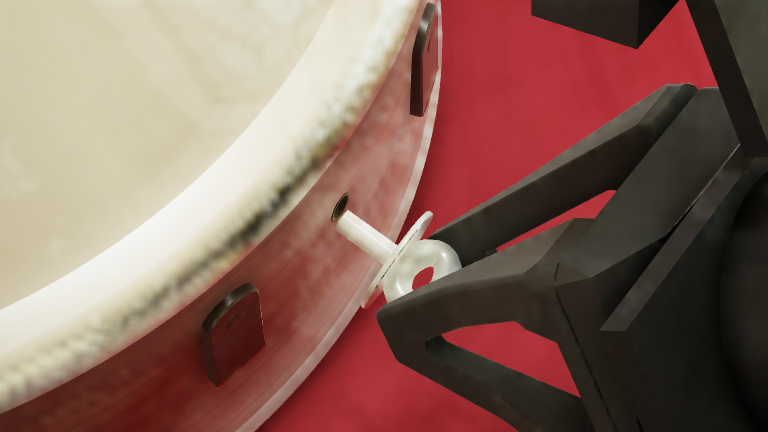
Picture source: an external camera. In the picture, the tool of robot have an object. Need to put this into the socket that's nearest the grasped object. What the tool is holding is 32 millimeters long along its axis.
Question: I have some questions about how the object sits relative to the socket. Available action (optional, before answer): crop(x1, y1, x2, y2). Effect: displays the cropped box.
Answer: crop(270, 150, 450, 330)
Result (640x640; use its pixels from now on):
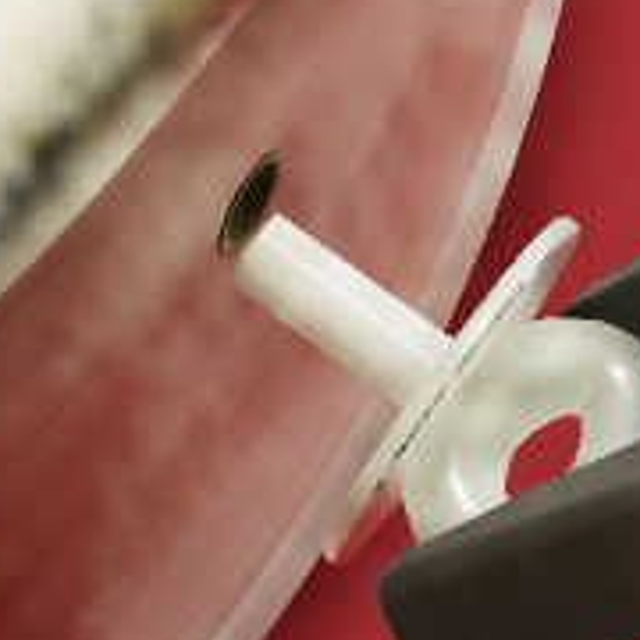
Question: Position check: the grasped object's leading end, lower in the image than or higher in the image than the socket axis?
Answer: Lower
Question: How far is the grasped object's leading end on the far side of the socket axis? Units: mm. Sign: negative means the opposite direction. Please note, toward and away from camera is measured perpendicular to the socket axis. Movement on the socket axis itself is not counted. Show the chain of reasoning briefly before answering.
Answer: Leading end at [253, 248], socket at [253, 206]
Gap along the axis ≈ 2.7 mm
Pushed straight in, it lands at [217, 229]
Its miss has a component of 20.5 px to the near side
Scale that way ≈ 4.0 px/mm
Offset = 20.5 / 4.0 = 5.1 mm
So: -5.1
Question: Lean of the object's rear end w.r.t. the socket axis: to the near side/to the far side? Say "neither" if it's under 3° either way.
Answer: Far side
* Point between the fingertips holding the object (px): [511, 521]
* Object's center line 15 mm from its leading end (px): [439, 382]
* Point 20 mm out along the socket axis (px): [514, 343]
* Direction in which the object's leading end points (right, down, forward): [-0.81, -0.58, 0.09]
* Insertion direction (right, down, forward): [-0.86, -0.45, 0.24]
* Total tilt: 12°
